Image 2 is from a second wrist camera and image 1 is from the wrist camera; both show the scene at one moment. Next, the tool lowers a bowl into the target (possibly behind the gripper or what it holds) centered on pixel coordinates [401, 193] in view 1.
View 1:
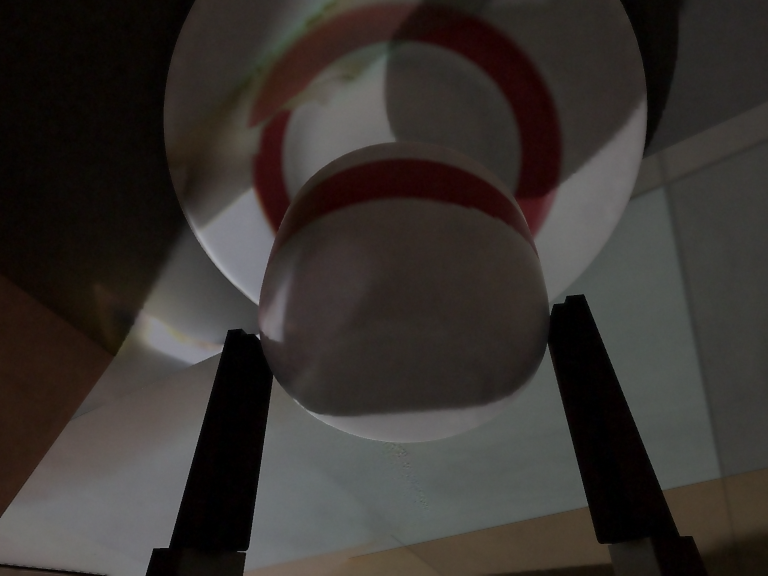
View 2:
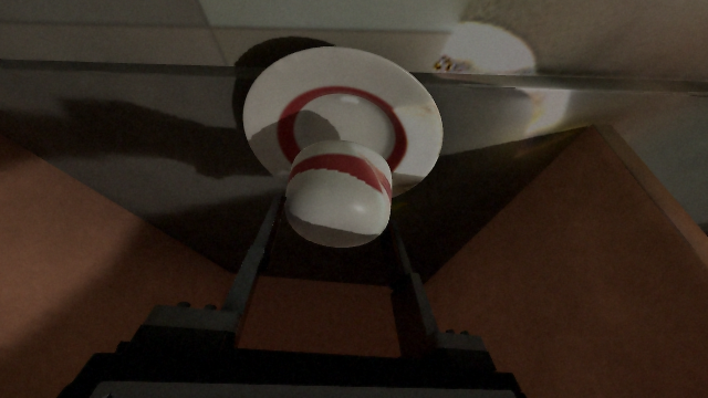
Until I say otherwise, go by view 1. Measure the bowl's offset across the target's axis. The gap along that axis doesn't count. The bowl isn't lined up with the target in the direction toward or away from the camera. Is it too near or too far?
Too far
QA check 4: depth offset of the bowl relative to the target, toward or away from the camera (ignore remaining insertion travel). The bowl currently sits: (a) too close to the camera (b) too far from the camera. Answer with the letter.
b
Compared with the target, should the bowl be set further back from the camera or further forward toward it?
Further forward
